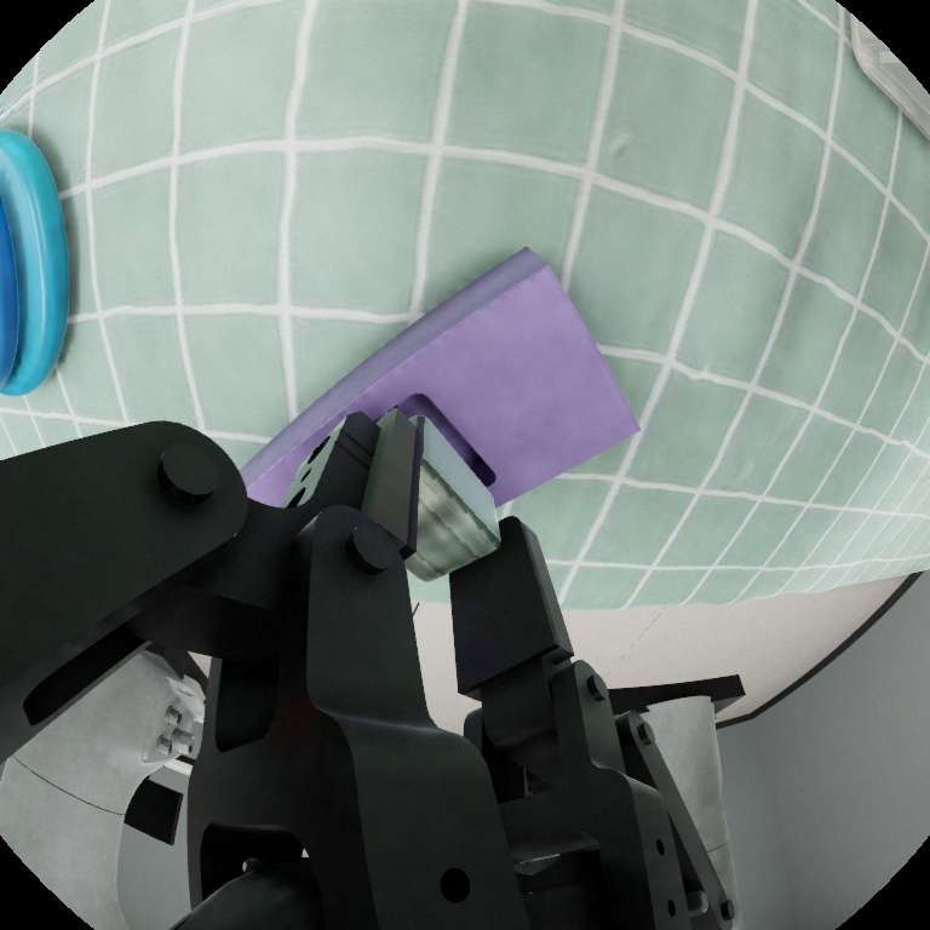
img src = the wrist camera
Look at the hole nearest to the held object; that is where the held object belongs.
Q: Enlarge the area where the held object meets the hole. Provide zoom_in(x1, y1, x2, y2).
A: zoom_in(300, 340, 540, 580)
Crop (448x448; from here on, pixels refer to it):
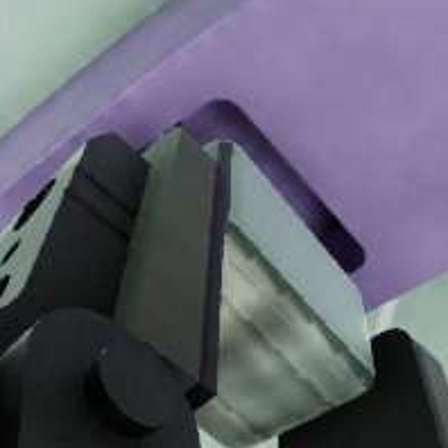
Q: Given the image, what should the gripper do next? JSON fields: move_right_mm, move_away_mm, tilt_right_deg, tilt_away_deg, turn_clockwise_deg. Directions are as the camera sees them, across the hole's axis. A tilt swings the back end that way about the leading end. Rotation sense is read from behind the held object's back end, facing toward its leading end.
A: {"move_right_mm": -0.3, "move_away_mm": -2.0, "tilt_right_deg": -3, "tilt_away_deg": 3, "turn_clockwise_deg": -2}
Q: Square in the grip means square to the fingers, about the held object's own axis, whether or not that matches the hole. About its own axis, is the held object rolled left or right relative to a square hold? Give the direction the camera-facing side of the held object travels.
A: Right
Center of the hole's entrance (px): [232, 225]
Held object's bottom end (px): [230, 256]
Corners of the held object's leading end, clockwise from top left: [89, 219], [227, 126], [364, 290], [234, 360]
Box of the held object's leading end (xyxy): [89, 126, 364, 360]
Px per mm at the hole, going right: 7.5
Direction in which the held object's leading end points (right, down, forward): [-0.06, -0.57, 0.82]
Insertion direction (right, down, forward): [-0.01, -0.61, 0.79]
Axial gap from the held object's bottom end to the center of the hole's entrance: 4.0 mm
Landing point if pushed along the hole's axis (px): [233, 237]
